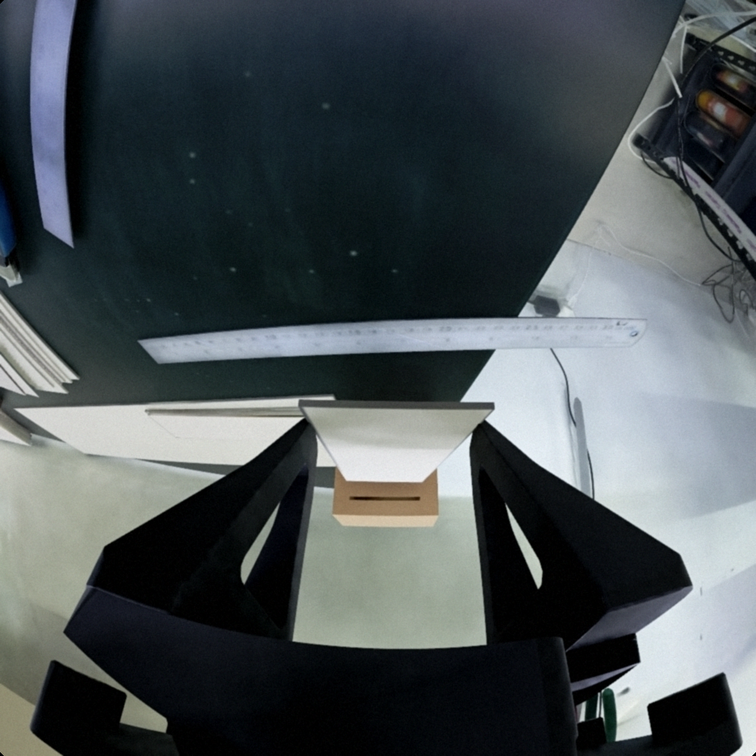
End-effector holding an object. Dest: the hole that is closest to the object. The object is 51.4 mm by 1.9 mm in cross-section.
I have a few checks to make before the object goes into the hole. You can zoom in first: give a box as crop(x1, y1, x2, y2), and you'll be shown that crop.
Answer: crop(270, 240, 580, 550)
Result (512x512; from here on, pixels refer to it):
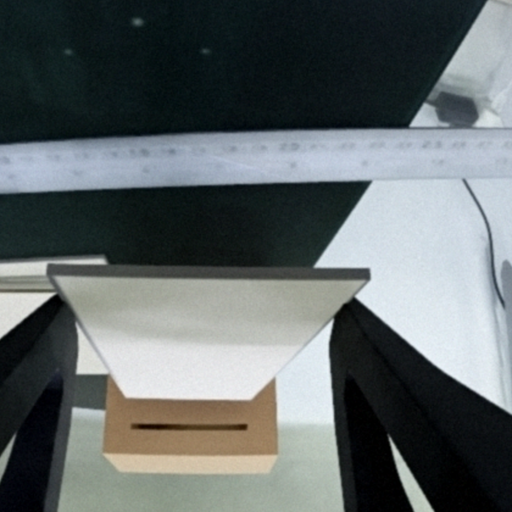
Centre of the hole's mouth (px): (188, 427)
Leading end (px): (188, 397)
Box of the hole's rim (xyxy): [130, 423, 247, 430]
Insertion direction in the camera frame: [0.06, 0.53, 0.85]
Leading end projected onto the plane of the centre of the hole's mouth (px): (191, 412)

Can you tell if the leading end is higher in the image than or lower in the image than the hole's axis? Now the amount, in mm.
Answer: Higher, 7 mm

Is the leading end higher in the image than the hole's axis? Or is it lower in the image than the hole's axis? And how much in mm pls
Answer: Higher, 7 mm

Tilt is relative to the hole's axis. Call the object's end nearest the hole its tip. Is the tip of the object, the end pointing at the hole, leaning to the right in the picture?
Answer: No

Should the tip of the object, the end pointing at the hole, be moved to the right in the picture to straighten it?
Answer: Yes

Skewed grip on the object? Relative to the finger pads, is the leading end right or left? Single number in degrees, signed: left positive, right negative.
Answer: 2

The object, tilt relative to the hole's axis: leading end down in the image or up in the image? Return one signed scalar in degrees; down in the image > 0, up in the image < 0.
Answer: -9

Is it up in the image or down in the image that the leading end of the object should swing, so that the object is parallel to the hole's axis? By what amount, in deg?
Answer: Down, 9°
